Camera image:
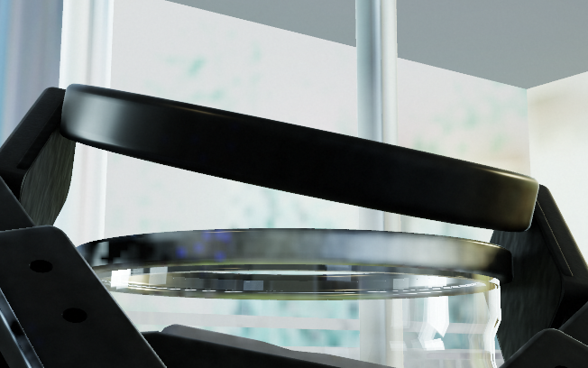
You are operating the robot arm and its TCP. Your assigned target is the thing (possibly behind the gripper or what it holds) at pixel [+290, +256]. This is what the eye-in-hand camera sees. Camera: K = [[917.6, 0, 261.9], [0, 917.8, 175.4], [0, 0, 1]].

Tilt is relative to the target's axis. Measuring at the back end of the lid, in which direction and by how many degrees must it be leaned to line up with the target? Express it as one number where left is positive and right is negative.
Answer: +12°
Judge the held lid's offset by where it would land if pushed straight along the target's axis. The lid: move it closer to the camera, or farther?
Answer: Farther
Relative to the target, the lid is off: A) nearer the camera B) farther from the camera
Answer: A
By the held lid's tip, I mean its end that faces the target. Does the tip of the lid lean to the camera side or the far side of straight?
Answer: It leans to the far side, by 13°.
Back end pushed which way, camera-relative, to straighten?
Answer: Away from the camera.
